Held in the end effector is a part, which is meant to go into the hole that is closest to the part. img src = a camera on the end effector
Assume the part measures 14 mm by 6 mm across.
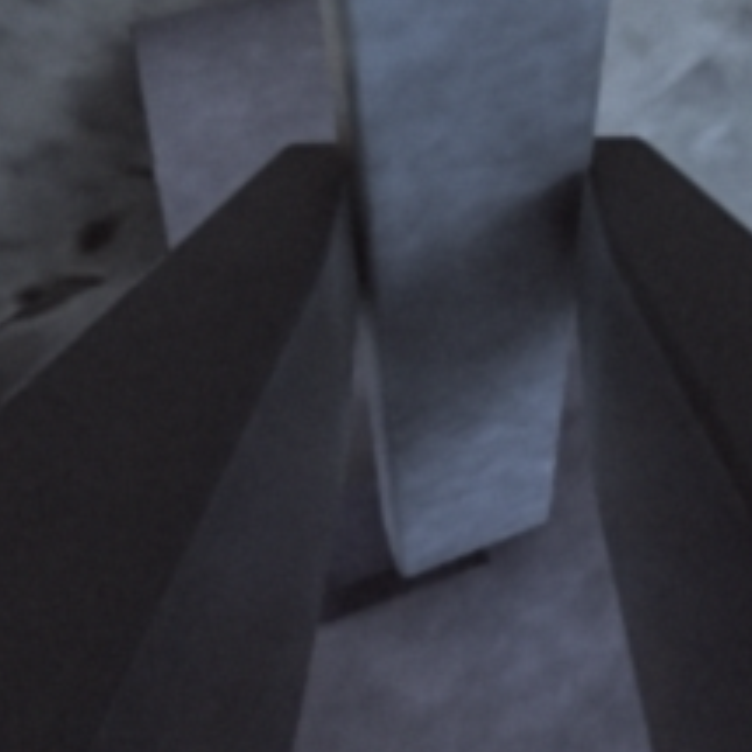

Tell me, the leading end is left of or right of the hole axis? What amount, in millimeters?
6.2 mm right

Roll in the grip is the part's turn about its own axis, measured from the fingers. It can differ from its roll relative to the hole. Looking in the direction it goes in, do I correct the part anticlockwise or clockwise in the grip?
clockwise

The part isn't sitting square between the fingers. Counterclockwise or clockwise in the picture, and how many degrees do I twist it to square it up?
Clockwise, 19°

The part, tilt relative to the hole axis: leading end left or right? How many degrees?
1° left

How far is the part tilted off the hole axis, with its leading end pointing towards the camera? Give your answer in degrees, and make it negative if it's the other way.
-1

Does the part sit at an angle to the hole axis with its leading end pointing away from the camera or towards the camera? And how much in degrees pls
1° away

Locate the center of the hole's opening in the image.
x=397, y=531

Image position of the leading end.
x=466, y=519

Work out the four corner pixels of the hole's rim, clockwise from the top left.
x=283, y=510, x=476, y=442, x=513, y=552, x=308, y=631

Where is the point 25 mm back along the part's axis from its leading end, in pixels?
x=466, y=391

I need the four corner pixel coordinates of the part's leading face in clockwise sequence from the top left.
x=380, y=515, x=527, y=459, x=551, y=523, x=400, y=583

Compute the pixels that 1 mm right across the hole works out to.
11.3

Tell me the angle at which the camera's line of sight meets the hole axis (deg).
21

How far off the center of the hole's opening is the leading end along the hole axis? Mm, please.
2.2 mm

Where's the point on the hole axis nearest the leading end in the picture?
x=395, y=521

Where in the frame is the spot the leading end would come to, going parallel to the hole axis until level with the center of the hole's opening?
x=467, y=529
